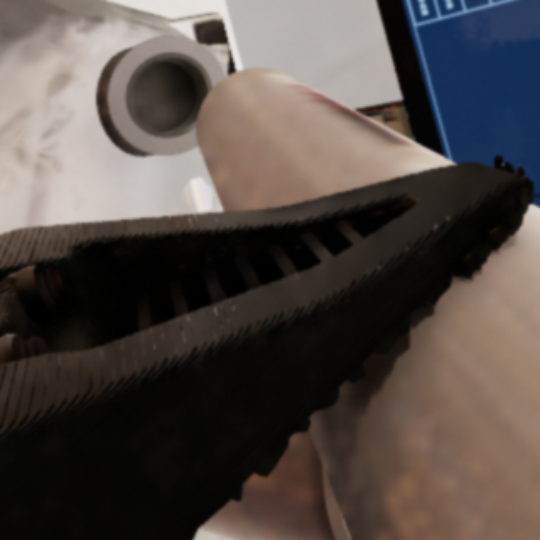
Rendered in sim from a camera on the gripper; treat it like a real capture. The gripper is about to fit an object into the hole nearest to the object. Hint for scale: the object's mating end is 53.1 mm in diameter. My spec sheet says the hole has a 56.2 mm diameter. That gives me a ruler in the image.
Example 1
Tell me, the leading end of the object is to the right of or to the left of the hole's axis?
Left
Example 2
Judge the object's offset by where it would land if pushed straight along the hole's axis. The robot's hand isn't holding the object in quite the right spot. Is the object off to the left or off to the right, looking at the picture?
It's off to the left.
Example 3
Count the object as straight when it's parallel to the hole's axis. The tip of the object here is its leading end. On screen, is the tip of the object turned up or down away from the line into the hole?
up
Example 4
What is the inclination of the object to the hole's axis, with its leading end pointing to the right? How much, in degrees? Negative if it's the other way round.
10
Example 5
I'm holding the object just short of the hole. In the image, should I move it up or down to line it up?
up
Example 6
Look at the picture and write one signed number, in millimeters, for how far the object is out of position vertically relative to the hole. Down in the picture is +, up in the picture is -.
+23.8 mm
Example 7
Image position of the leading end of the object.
(255, 124)
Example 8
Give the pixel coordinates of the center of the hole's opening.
(170, 94)
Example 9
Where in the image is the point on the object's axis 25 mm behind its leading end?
(264, 134)
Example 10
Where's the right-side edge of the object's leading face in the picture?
(312, 126)
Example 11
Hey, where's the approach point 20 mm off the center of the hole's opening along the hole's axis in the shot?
(176, 93)
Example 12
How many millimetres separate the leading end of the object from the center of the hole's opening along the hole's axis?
Unclear from nearly end-on: roughly 182 to 239 mm. A look from the side would help.
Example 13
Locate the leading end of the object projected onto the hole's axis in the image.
(280, 73)
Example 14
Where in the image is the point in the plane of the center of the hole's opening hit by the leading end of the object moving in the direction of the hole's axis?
(152, 127)
